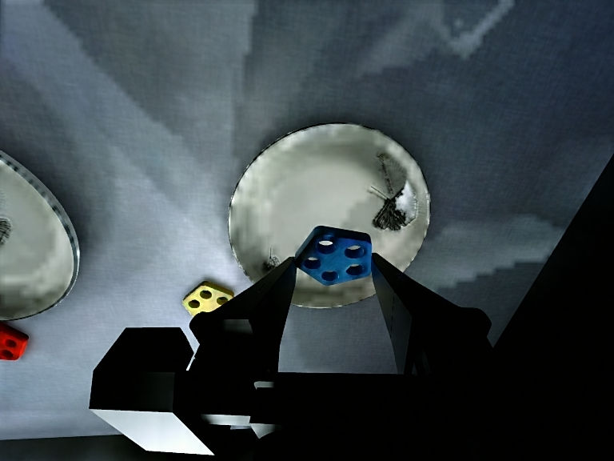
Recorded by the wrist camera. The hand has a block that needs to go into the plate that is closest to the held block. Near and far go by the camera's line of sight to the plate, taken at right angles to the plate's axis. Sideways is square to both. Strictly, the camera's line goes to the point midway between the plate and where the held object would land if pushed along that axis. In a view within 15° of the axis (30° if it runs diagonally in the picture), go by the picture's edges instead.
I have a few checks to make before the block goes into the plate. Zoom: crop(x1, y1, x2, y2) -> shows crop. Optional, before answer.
crop(140, 40, 490, 390)
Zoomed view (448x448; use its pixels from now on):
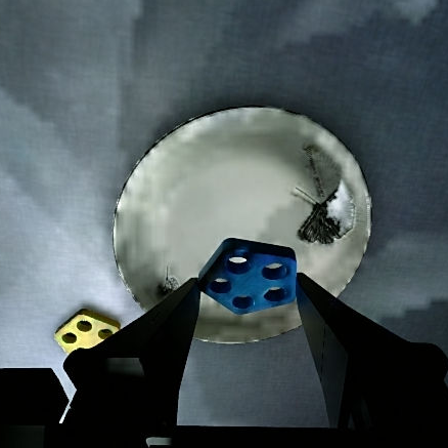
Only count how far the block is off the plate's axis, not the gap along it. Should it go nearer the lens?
No
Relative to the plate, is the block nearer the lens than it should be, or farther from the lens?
Nearer
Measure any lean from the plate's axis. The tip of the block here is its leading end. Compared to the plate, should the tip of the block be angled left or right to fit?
Left.
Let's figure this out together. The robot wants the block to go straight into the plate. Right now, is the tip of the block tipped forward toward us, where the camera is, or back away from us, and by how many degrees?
Forward toward us, 13 degrees.
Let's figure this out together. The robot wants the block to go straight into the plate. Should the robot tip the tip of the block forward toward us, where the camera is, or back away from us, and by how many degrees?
Back away from us, 13 degrees.
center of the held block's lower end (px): (249, 272)
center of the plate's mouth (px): (245, 246)
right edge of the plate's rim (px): (366, 198)
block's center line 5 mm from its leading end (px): (249, 280)
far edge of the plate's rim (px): (279, 333)
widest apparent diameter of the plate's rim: 256 px
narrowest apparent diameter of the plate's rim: 225 px
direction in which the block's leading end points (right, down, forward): [0.06, -0.69, 0.72]
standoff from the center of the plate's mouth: 51.0 mm
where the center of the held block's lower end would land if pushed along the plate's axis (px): (234, 233)
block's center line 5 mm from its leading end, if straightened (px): (251, 278)
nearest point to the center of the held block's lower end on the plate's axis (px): (263, 288)
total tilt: 19°
